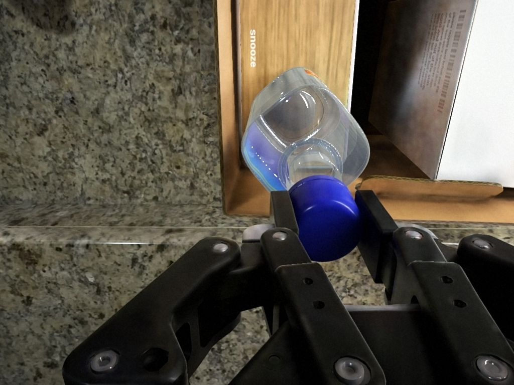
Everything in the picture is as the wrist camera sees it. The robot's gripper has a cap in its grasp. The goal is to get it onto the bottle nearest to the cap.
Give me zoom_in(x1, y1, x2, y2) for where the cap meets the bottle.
zoom_in(270, 140, 400, 270)
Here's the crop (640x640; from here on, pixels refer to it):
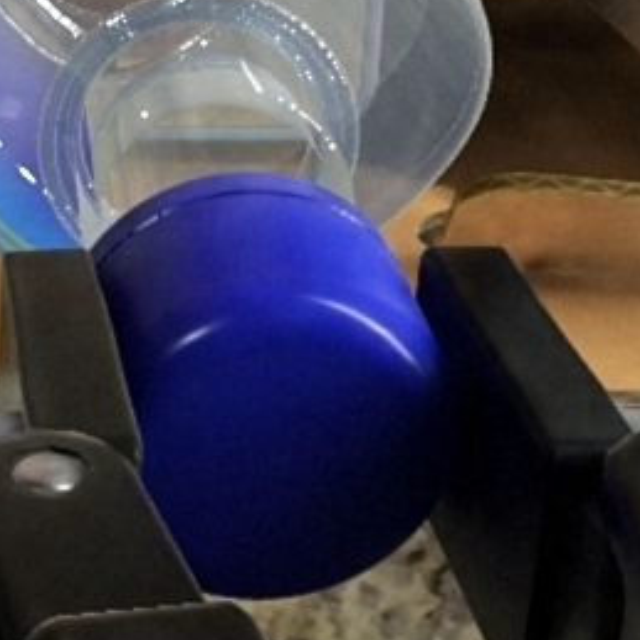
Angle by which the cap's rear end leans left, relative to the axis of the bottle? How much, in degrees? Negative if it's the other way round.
-2
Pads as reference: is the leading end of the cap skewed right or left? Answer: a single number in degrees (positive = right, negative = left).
0
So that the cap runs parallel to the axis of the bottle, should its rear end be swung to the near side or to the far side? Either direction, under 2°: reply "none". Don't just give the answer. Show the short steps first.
If it were straight, the cap would be seen about 25° from end-on
It's seen about 31° from end-on
Its rear end leans 31 - 25 = 6° to the far side, so its leading end points to the near side
Answer: near side
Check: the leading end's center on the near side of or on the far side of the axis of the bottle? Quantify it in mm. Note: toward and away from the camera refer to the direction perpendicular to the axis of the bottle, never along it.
far side, 5.9 mm
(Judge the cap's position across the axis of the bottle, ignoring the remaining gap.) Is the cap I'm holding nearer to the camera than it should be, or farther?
It's farther than it should be.
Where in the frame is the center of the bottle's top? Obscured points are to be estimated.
(217, 217)
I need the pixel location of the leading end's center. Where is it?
(232, 326)
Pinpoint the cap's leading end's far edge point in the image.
(268, 464)
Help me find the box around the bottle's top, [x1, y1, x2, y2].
[80, 87, 356, 341]
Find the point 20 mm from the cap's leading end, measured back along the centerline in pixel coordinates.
(274, 450)
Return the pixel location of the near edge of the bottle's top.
(184, 90)
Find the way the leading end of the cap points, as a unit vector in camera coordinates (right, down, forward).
[-0.03, -0.46, 0.89]
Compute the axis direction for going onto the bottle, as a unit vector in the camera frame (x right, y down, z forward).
[0.04, -0.38, 0.92]
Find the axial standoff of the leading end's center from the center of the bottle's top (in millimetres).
11.2 mm
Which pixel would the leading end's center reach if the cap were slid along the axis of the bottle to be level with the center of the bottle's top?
(220, 277)
